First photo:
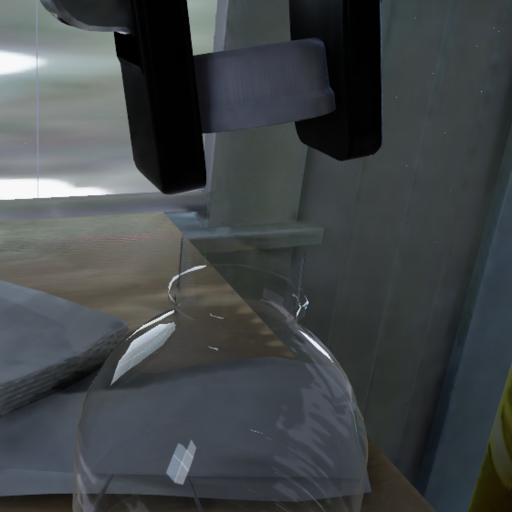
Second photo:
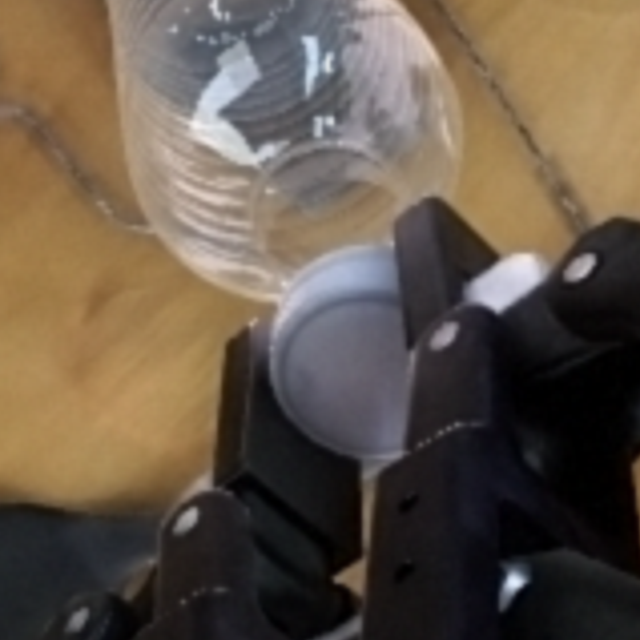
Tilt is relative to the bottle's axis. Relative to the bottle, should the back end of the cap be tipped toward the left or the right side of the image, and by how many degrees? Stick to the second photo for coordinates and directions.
Toward the right side, 14 degrees
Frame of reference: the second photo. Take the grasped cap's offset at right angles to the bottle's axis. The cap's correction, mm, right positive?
0.9 mm
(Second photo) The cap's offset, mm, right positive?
-0.9 mm
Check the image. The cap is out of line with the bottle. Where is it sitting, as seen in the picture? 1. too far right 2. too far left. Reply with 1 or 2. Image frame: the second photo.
2
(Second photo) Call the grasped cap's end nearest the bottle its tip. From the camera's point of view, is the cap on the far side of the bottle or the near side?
The far side
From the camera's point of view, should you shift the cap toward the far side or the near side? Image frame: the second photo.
The near side
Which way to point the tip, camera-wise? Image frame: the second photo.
Toward the camera.
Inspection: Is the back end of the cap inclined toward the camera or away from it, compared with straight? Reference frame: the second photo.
The back end is inclined 9° toward the camera.
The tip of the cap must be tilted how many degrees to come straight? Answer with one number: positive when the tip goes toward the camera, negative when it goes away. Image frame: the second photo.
+9°
